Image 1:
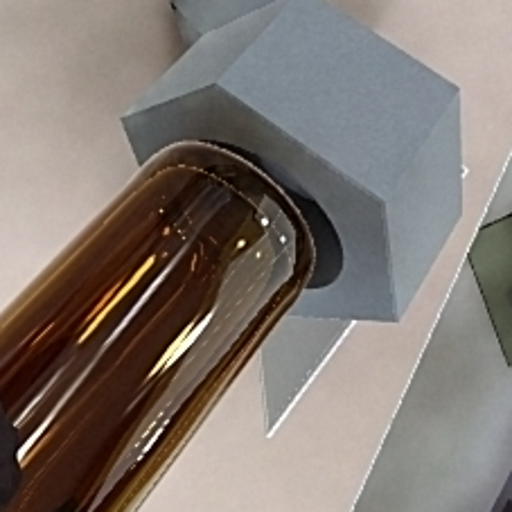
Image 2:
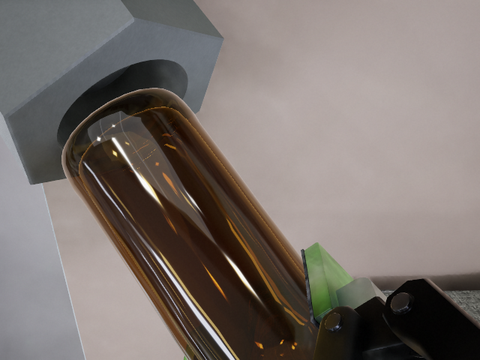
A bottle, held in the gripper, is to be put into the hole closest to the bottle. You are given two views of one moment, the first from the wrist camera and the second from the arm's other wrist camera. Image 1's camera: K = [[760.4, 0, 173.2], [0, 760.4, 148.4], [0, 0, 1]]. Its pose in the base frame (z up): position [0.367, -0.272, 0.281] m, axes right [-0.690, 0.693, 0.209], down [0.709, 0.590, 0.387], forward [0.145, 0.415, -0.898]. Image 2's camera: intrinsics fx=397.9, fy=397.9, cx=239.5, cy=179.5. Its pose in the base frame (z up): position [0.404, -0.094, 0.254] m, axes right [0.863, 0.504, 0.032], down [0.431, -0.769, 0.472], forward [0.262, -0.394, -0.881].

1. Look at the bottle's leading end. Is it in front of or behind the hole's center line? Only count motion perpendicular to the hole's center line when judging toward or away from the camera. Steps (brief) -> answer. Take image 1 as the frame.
Image 1: leading end at [239, 207], hole at [252, 217]
Image 2: leading end at [119, 128], hole at [127, 113]
Let g be the gap along the axis, d the offset away from image 1's camera, and s the offset to the right in image 1
s ≈ -4.5 mm
In image 1 it looks -0.1 mm out along the axis: 0.87 g + 0.49 d + 0.01 s = -0.1
In image 2 it looks -5.8 mm across the axis (right is positive): 0.9 d + 0.43 s = -5.8
Solving: g = 2.4 mm, d = -4.3 mm
Answer: In front
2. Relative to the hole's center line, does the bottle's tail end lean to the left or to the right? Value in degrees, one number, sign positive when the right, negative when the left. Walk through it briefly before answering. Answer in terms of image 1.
Leading end at [239, 207]
50 mm back along its center line: [119, 346]
If it were straight, that would be at [125, 348]
The difference has a component of 6.3 px to the left
At about 4.17 px/mm, that's 6.3 / 4.17 = 1.5 mm
Its tail end leans asin(1.5 / 50) = 2° that way, so its leading end points to the right
Answer: -2
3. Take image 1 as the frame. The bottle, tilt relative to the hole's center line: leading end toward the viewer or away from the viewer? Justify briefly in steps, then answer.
Leading end at [239, 207]
50 mm back along its center line: [119, 346]
If it were straight, that would be at [125, 348]
The difference has a component of 1.8 px away from the viewer
At about 1.18 px/mm, that's 1.8 / 1.18 = 1.5 mm
Its tail end leans asin(1.5 / 50) = 2° that way, so its leading end points toward the viewer
Answer: Toward
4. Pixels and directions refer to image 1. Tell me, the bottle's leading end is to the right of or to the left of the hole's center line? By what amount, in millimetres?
Left, 4.5 mm
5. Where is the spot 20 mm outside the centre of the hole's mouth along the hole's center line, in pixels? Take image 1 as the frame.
[211, 269]
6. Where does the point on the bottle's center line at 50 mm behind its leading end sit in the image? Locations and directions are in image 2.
[192, 230]
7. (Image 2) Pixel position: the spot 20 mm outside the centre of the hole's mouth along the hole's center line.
[155, 152]
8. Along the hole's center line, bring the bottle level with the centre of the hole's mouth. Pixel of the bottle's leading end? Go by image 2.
[116, 123]
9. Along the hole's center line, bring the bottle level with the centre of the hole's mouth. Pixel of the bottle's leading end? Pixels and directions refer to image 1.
[243, 201]
